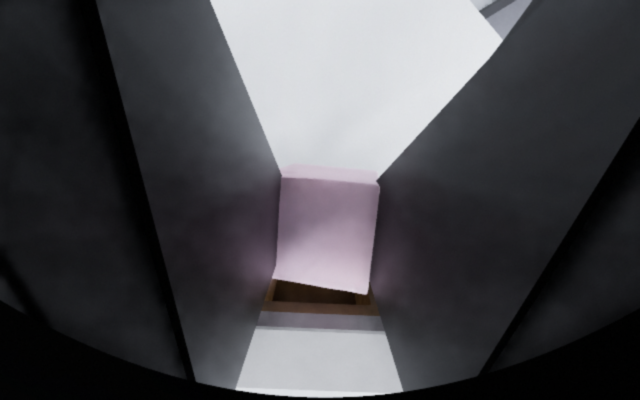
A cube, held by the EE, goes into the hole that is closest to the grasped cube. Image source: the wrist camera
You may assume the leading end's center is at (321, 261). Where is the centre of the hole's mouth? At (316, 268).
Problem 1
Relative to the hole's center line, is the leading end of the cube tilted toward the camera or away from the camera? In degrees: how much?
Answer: Toward, 8.6°

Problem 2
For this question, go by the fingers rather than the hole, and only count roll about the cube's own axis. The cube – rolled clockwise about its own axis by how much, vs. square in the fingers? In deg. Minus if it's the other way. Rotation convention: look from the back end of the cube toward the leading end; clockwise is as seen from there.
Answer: 10.8

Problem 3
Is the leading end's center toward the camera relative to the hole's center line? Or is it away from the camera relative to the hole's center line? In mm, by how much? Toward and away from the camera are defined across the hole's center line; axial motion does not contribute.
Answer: Toward, 0.5 mm

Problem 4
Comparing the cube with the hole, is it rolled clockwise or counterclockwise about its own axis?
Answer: Clockwise

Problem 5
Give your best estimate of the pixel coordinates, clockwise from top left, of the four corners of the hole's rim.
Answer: (277, 240), (357, 244), (372, 305), (259, 300)

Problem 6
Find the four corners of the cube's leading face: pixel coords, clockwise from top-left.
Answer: (289, 238), (367, 249), (368, 296), (259, 277)

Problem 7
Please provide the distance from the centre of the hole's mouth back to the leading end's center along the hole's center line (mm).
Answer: 3.5 mm

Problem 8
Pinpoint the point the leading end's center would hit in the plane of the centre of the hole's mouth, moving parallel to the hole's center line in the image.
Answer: (320, 269)

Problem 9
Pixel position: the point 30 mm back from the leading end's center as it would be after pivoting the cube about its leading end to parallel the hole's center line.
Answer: (326, 187)
